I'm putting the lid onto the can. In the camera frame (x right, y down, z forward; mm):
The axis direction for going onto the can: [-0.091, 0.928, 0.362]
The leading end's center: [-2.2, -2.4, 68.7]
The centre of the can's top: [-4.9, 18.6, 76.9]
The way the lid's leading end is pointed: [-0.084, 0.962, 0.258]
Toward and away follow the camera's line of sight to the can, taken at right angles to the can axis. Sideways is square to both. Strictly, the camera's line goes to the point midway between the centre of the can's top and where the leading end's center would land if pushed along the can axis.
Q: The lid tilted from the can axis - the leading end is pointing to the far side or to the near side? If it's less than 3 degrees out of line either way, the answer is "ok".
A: Near side
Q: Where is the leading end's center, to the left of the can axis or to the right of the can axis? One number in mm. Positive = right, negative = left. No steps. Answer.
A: 0.7
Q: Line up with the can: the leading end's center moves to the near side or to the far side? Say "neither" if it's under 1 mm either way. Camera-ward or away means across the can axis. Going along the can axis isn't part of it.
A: neither
